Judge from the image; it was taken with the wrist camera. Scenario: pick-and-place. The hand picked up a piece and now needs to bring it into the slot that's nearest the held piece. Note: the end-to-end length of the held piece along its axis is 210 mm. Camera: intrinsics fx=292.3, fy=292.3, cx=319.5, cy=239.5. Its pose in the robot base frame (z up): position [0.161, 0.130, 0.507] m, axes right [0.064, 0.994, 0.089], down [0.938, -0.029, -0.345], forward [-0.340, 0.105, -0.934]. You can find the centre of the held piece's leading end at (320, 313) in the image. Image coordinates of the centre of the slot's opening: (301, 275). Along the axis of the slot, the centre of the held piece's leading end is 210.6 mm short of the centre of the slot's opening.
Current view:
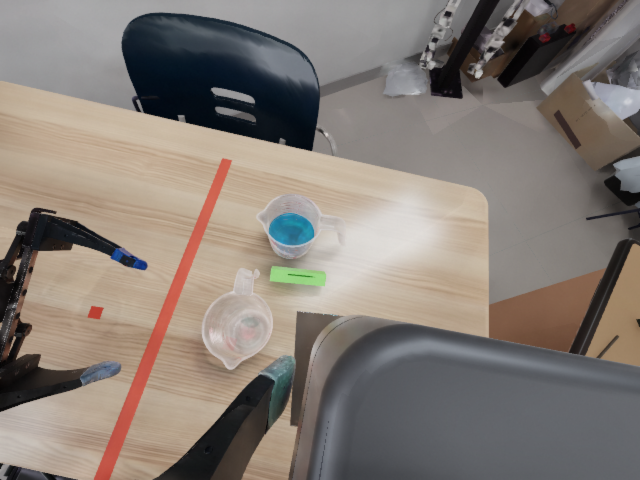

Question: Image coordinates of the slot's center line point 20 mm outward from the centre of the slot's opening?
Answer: (302, 278)

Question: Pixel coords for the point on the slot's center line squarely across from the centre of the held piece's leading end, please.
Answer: (311, 318)

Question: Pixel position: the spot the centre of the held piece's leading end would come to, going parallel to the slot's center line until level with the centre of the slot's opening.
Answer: (306, 273)

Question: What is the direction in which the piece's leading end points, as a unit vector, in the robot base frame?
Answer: [-0.39, 0.02, -0.92]

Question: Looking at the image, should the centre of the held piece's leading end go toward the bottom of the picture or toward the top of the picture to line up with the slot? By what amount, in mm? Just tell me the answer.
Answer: down, 4.0 mm

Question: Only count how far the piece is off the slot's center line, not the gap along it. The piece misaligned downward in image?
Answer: No

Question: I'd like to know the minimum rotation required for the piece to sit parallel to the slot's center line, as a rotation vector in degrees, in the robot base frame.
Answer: [-1, 1, 0]

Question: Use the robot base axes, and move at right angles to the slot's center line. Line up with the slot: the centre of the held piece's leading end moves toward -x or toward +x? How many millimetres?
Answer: +x, 3.5 mm

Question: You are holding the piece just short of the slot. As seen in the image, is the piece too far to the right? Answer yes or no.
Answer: Yes

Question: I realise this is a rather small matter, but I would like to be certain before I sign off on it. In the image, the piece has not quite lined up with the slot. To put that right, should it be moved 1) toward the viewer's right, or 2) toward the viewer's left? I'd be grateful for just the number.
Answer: 2

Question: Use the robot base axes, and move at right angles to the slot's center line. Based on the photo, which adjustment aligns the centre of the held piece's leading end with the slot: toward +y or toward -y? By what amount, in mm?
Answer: -y, 8.2 mm
